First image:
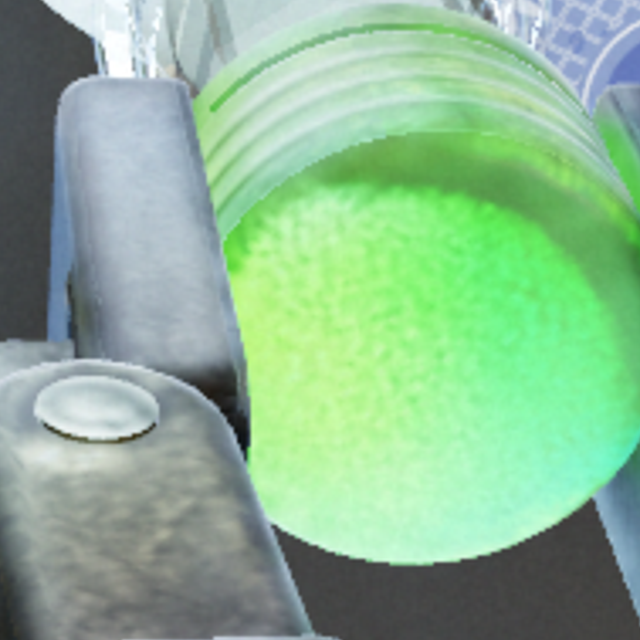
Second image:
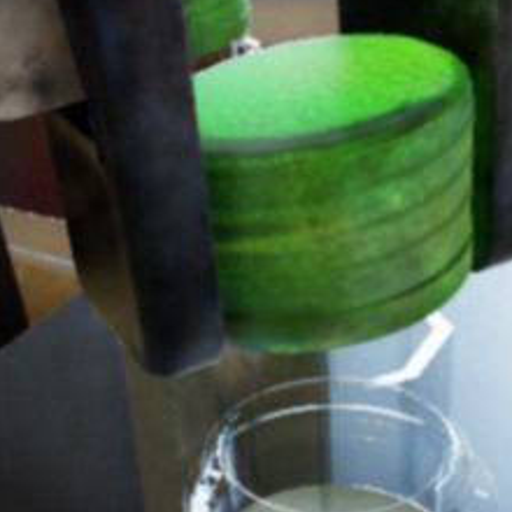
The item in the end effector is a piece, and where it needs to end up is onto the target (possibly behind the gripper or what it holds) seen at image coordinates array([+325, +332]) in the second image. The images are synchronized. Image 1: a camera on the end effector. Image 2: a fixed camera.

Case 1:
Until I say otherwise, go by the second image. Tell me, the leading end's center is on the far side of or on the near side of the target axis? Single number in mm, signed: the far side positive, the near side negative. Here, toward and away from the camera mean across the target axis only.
2
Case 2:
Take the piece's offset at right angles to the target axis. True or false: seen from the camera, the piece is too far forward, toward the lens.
False
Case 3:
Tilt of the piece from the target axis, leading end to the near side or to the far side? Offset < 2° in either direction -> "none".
none
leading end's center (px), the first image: [379, 212]
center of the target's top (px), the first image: [362, 141]
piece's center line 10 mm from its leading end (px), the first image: [406, 292]
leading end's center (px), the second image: [307, 273]
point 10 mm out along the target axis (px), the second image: [321, 238]
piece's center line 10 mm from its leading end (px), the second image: [300, 174]
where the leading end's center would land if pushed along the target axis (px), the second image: [310, 324]
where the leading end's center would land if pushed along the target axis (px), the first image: [366, 173]
